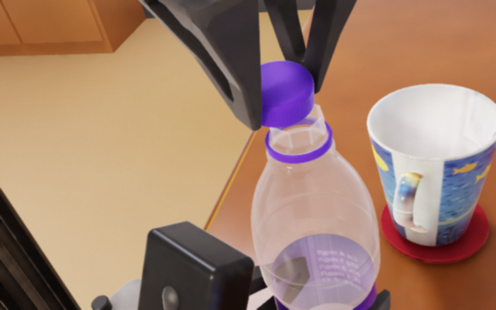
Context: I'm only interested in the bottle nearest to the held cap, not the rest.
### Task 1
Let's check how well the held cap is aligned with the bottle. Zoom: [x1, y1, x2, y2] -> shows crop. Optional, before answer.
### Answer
[200, 30, 360, 190]
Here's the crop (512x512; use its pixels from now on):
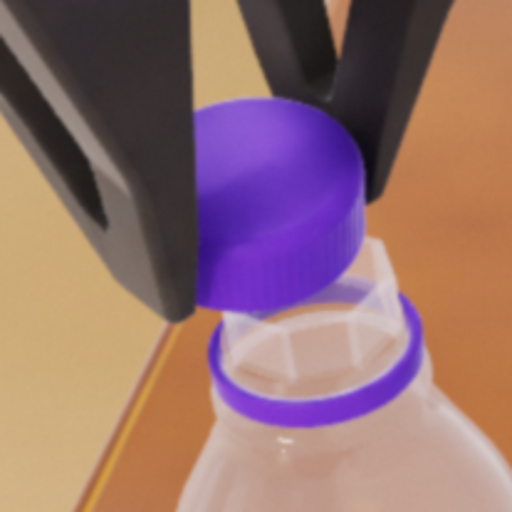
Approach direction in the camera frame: [0.19, 0.77, 0.61]
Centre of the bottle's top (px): [303, 277]
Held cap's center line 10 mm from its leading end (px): [244, 175]

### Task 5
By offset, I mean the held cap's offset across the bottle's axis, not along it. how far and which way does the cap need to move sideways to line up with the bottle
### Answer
6 mm right

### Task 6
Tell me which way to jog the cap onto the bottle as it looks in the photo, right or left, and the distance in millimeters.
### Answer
Right, 6 millimeters

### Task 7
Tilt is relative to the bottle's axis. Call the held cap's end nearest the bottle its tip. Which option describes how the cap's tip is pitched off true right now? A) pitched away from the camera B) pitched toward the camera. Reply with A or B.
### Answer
A
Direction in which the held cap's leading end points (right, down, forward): [0.14, 0.66, 0.74]
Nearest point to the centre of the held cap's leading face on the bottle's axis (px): [298, 244]
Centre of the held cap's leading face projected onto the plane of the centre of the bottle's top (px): [258, 265]
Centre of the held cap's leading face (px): [252, 232]
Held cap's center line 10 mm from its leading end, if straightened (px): [240, 167]
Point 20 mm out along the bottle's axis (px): [281, 145]

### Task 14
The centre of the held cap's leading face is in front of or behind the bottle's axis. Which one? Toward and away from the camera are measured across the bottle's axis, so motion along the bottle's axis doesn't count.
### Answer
Behind

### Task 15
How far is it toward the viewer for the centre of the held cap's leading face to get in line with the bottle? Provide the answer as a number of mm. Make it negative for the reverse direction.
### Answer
5
